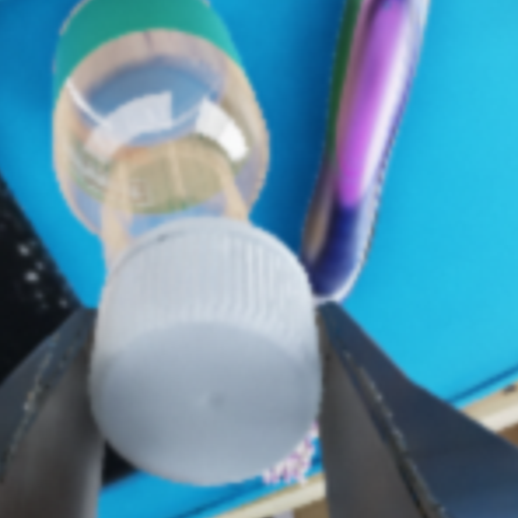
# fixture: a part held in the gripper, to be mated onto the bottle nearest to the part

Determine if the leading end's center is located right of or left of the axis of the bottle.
Right
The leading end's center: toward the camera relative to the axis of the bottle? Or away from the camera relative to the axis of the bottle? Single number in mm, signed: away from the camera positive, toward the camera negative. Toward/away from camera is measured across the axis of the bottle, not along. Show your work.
Leading end at [206, 307], bottle at [183, 261]
Gap along the axis ≈ 20.8 mm
Pushed straight on, it lands at [190, 236]
Its miss has a component of 23.4 px toward the camera
Scale that way ≈ 4.95 px/mm
Offset = 23.4 / 4.95 = 4.7 mm
Final answer: -4.7
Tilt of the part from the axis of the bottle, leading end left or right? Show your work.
Leading end at [206, 307]
20 mm back along its center line: [205, 391]
If it were straight, that would be at [225, 392]
The difference has a component of 20.0 px left
At about 7.43 px/mm, that's 20.0 / 7.43 = 2.7 mm
Its rear end leans asin(2.7 / 20) = 8° that way, so its leading end points right
Final answer: Right
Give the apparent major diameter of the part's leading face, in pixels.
210
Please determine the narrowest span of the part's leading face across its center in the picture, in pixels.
173
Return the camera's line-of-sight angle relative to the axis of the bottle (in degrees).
33
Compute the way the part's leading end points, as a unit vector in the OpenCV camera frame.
[-0.01, -0.43, 0.90]
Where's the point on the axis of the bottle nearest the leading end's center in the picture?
[198, 334]
